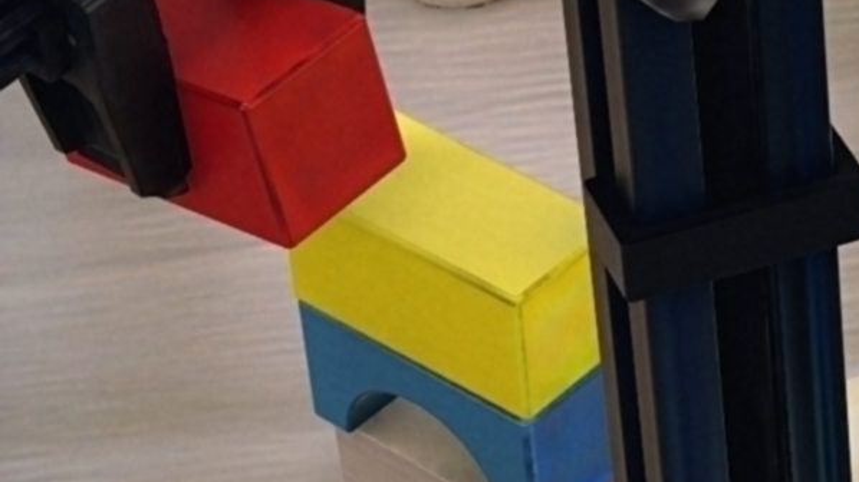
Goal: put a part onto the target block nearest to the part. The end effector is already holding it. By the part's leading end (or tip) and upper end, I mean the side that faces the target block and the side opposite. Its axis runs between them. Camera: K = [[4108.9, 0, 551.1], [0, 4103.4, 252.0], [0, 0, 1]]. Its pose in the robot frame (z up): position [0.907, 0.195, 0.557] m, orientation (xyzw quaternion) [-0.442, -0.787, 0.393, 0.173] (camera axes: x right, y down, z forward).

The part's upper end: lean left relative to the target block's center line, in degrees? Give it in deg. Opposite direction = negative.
8.0
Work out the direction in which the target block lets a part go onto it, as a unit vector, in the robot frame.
[0.00, 0.00, -1.00]
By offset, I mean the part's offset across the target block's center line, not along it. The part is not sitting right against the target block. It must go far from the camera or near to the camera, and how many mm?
Far from the camera, by 11.2 mm.
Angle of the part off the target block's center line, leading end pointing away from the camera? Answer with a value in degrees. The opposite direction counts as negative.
-4.8
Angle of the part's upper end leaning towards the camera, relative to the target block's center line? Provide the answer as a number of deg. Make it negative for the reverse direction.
-4.8
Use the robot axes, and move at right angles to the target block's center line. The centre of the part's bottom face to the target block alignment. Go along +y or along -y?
+y
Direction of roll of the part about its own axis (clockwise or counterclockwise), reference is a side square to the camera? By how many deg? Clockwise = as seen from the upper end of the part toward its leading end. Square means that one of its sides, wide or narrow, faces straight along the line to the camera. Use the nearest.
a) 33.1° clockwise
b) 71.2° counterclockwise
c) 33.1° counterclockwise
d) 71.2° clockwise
c
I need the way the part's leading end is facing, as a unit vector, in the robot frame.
[-0.03, 0.16, -0.99]
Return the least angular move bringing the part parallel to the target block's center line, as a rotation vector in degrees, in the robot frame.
[-9, -2, 0]
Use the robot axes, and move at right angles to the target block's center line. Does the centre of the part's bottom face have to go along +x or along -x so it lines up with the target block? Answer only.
-x
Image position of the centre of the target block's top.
[448, 199]
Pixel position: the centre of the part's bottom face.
[236, 160]
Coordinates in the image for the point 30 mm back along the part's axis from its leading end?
[190, 21]
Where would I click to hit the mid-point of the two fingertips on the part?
[214, 113]
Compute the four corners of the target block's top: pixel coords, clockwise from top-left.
[274, 178], [385, 100], [625, 219], [515, 304]
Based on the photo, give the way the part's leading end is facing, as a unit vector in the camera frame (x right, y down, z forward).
[0.22, 0.79, 0.57]
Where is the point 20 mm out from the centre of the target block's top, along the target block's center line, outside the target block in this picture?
[438, 113]
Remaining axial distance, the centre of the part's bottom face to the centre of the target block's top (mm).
23.9 mm
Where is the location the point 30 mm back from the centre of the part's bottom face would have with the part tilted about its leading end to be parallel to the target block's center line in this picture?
[215, 25]
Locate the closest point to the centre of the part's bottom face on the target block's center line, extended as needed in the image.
[436, 96]
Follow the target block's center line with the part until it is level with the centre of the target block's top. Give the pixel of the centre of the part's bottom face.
[252, 264]
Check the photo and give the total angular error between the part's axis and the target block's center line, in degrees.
9.3°
